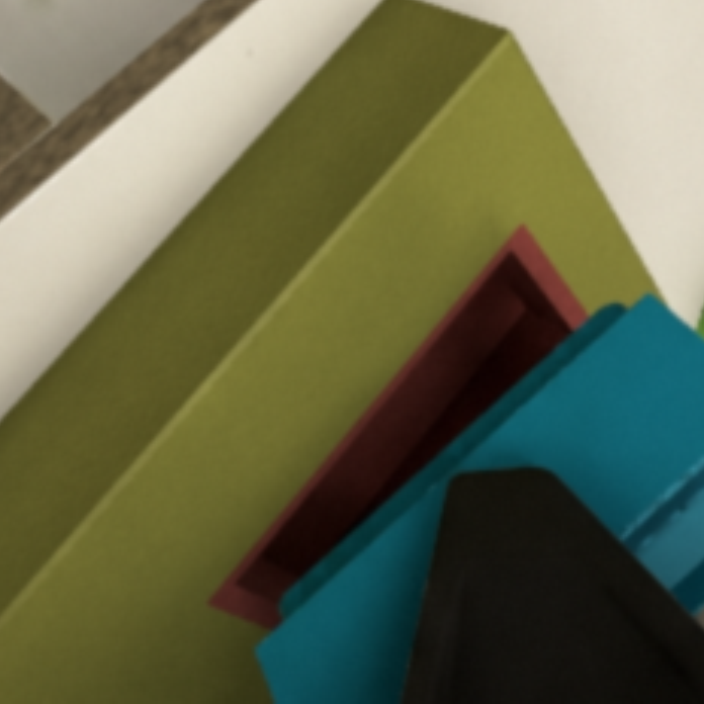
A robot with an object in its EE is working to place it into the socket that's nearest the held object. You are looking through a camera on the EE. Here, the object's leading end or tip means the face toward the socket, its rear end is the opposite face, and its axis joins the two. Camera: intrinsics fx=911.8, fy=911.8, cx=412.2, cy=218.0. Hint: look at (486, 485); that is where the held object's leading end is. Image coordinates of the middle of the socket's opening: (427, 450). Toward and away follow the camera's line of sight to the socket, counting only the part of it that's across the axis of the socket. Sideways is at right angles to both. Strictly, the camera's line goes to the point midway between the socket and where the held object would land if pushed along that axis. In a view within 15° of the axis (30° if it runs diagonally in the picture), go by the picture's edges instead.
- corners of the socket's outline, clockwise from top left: (511, 248), (582, 343), (350, 636), (233, 584)
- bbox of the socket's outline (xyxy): [233, 248, 582, 636]
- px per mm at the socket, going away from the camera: 3.6
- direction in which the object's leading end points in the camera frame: [-0.46, -0.51, 0.73]
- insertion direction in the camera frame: [-0.61, -0.37, 0.70]
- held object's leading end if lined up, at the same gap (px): (523, 536)
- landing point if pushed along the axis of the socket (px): (387, 398)
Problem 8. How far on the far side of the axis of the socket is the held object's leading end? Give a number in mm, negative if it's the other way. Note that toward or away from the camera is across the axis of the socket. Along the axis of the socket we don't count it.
-16.4
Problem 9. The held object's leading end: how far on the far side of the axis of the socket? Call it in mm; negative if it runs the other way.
-16.4
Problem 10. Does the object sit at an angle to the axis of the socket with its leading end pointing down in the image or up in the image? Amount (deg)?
12 deg up
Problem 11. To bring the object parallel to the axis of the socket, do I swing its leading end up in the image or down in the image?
down
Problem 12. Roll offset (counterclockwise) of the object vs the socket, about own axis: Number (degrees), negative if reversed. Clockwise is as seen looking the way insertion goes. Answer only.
1
